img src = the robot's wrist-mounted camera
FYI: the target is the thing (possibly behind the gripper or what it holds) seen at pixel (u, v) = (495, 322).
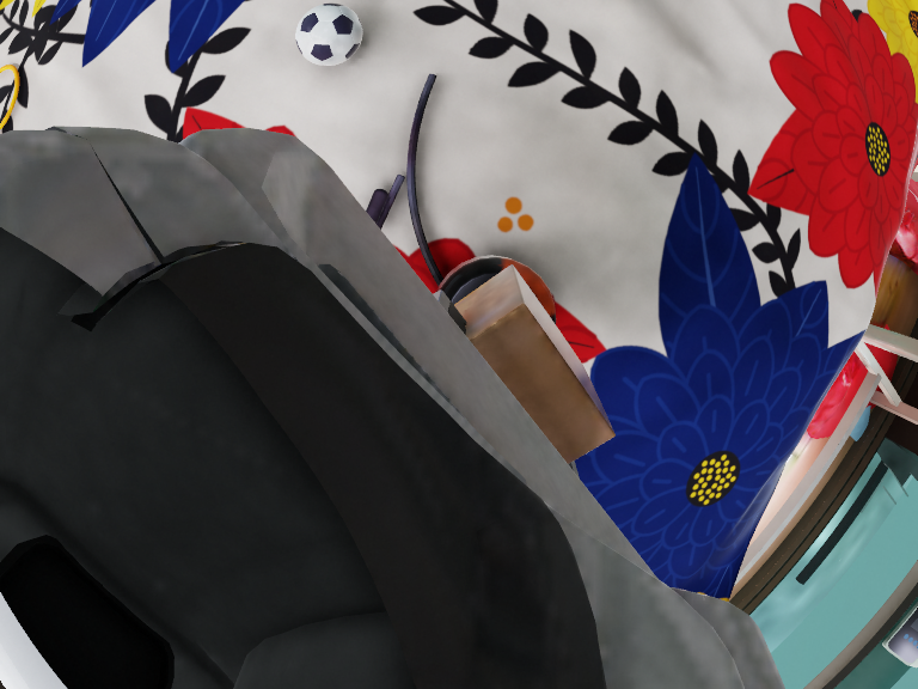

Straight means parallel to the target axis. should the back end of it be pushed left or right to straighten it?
right
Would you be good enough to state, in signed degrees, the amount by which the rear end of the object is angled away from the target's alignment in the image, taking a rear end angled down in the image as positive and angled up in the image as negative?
+8°
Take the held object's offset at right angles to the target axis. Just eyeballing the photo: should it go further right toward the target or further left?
It should go further right.
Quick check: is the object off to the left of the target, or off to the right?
It's off to the left.
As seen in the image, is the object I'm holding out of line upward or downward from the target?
downward
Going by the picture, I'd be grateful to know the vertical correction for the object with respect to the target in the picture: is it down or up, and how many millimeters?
Up, 11.1 mm
